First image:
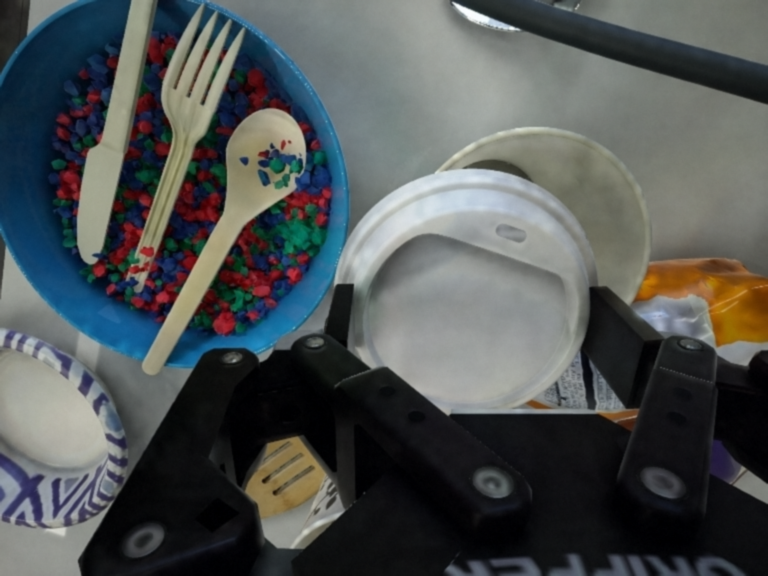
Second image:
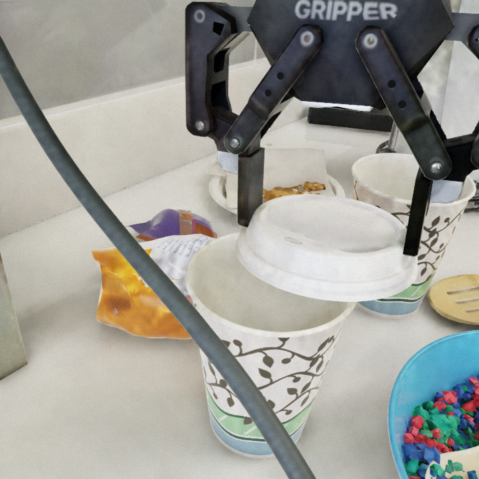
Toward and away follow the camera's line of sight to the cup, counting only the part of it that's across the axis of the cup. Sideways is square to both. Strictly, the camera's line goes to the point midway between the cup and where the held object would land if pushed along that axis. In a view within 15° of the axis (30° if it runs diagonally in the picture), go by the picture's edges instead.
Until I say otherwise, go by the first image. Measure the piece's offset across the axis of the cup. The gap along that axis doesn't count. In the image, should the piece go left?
No

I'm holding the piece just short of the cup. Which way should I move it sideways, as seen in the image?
Right.

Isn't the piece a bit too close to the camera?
No

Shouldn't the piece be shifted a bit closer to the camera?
Yes

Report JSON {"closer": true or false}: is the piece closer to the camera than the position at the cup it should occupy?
{"closer": false}

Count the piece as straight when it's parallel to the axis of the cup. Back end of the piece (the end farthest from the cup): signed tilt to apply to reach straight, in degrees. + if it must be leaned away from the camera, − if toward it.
-6°

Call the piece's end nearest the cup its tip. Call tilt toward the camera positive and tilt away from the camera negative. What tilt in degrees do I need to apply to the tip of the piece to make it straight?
-6°

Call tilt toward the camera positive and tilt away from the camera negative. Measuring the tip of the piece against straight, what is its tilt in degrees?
+6°
